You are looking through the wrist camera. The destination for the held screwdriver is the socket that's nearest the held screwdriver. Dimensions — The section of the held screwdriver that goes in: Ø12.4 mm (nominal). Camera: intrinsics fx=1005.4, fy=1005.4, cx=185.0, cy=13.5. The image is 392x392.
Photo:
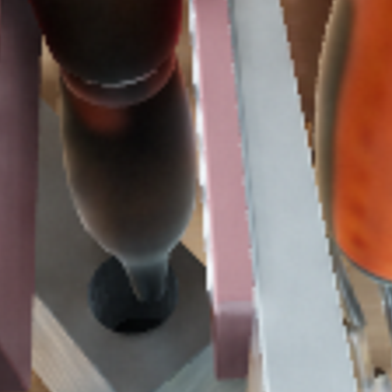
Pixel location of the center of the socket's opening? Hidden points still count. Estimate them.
(133, 291)

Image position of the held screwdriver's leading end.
(150, 292)

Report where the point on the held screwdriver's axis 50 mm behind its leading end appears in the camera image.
(124, 99)

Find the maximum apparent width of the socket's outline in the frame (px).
93 px

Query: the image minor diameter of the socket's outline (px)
83 px

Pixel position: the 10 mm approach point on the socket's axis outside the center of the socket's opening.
(128, 257)

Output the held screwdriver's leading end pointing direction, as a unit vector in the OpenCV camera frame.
[0.03, 0.66, 0.75]

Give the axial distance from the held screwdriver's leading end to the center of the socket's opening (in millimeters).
0.1 mm

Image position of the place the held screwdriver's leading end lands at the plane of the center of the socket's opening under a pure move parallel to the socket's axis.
(150, 292)

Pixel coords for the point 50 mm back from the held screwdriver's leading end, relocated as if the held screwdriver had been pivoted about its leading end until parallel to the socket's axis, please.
(126, 81)

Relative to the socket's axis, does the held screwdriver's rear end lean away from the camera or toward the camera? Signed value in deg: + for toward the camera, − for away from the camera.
3

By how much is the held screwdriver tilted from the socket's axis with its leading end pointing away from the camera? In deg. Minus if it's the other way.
3

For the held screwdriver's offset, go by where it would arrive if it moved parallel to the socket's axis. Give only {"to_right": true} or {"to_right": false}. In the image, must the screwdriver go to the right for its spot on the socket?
{"to_right": false}

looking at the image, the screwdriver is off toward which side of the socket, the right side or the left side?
the right side

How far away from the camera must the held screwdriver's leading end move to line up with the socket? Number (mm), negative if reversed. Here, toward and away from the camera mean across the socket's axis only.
0.6

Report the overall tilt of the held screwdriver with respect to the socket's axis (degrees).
3°
